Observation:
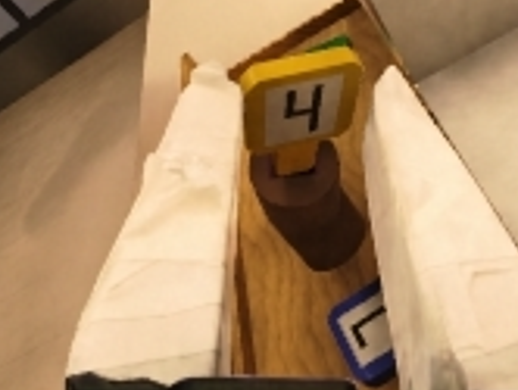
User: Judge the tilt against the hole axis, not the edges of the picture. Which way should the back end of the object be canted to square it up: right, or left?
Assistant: It should be canted left.
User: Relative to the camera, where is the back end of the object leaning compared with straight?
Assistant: Away from the camera
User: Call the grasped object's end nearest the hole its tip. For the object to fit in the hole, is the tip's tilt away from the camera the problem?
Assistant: No
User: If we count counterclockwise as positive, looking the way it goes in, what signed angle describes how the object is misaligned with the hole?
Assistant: 14°
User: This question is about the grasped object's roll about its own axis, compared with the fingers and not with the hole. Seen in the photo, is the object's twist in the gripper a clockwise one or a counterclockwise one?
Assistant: It's a counterclockwise twist.
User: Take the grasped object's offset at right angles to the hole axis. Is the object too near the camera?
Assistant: Yes
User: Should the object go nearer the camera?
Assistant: No
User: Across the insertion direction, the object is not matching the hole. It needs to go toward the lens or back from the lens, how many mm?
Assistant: Back from the lens, 2 mm.
